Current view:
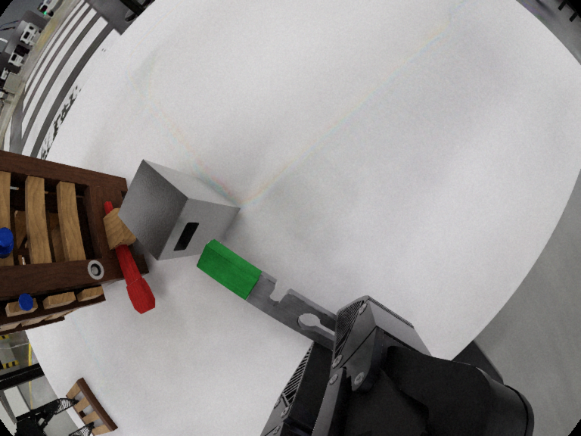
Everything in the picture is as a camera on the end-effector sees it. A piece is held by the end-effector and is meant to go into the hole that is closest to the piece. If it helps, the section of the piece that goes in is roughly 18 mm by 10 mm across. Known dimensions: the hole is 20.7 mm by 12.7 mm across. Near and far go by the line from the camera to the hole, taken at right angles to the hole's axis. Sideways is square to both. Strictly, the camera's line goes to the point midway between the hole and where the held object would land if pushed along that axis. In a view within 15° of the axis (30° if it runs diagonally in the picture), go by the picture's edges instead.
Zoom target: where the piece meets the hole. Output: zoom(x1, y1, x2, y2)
zoom(140, 190, 300, 350)
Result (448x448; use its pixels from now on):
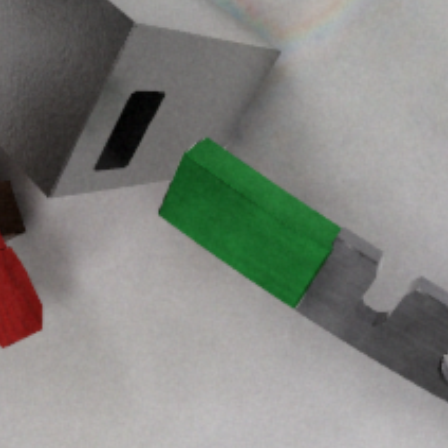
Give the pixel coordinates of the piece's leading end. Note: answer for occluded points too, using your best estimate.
(180, 175)
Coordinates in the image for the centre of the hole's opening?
(129, 131)
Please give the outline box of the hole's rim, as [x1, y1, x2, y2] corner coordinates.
[91, 90, 167, 171]
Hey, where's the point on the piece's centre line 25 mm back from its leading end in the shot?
(279, 244)
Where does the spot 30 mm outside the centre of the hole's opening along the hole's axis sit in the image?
(228, 217)
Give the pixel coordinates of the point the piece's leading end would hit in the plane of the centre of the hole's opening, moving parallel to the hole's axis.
(129, 130)
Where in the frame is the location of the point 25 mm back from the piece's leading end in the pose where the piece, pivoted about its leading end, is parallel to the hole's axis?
(270, 250)
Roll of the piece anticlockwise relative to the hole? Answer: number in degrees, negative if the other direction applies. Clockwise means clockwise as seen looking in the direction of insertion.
15
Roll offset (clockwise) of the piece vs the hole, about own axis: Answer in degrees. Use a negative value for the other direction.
-15
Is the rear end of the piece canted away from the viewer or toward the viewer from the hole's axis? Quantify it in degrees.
Away, 9 deg
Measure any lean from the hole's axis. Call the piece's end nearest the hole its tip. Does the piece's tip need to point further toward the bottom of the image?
No
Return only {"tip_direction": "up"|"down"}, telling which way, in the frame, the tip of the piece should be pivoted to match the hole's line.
{"tip_direction": "up"}
